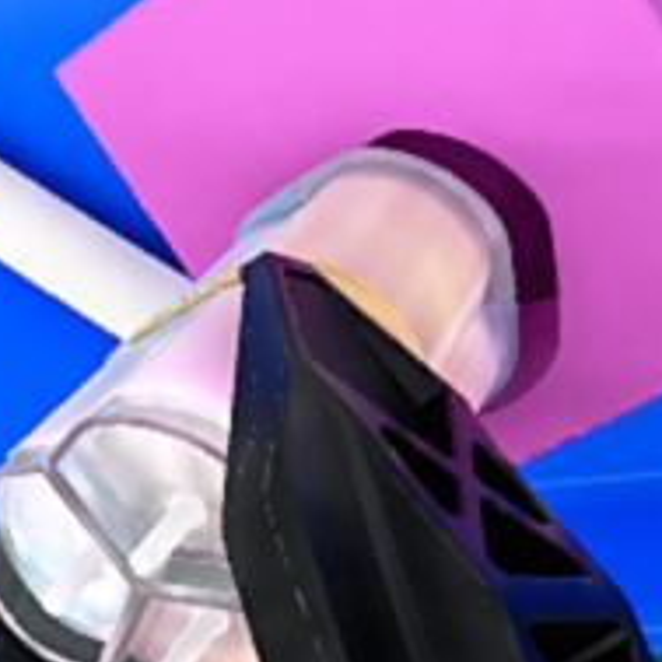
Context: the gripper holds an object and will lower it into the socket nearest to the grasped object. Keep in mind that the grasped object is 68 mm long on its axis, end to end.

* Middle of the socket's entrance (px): (416, 281)
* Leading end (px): (378, 294)
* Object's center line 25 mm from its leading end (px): (306, 385)
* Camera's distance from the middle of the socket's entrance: 16.3 cm
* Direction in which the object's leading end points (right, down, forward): [0.30, -0.22, 0.93]
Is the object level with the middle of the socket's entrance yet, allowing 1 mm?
Yes
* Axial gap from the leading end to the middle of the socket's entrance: 0.8 mm
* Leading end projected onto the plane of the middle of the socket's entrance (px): (380, 291)
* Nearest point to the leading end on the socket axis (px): (414, 284)
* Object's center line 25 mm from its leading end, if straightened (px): (301, 382)
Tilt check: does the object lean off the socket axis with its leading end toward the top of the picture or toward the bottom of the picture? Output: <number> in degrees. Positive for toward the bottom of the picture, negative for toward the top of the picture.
-1
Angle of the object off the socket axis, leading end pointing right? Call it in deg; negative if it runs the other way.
-1
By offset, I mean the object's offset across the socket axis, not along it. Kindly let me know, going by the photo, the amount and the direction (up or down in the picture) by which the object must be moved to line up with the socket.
Up, 2.0 mm
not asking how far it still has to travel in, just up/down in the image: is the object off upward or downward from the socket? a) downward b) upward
a
